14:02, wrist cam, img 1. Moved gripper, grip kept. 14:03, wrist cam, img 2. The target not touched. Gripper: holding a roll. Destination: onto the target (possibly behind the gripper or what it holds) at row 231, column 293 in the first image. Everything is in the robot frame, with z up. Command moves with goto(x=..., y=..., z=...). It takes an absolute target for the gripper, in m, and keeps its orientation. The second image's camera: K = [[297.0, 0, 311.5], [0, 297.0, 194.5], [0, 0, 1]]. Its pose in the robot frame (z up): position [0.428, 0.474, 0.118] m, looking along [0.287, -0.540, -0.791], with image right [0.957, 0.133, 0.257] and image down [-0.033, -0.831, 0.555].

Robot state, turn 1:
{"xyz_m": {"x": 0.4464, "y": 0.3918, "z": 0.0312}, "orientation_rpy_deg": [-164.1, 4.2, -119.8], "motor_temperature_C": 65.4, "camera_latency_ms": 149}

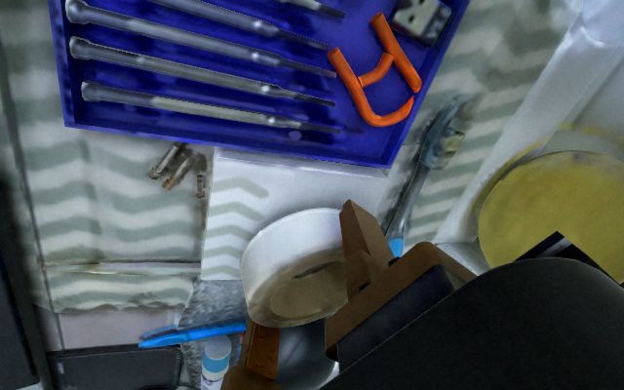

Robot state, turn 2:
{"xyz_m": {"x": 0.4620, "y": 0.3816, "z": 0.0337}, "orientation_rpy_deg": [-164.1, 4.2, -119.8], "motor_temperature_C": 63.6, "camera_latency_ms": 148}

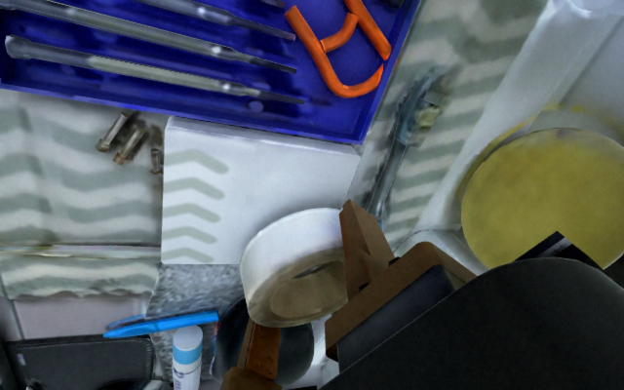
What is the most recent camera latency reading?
148 ms
